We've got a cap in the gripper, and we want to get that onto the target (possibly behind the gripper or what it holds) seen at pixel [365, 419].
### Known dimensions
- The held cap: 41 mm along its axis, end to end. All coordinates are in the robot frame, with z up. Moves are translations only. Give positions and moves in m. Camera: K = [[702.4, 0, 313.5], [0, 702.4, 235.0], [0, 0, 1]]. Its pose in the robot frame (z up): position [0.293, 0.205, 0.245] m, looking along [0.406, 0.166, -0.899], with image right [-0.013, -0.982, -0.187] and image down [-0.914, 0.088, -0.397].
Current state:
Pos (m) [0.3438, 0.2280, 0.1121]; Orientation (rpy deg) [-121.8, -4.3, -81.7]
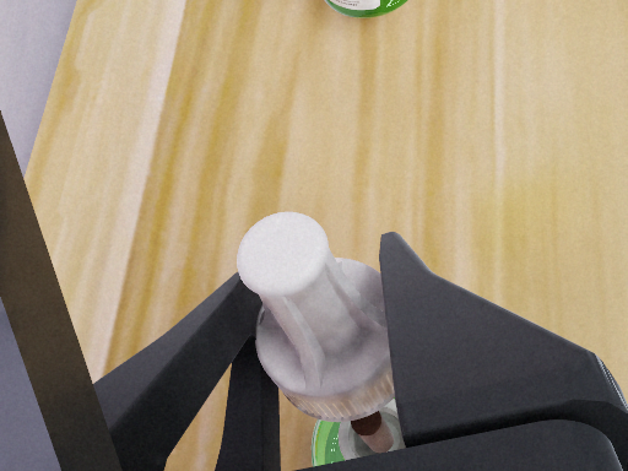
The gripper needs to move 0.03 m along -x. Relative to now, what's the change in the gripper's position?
[-0.0300, 0.0000, 0.0000]

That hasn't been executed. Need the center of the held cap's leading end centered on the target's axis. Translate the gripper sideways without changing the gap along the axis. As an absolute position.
[0.3338, 0.2267, 0.1121]
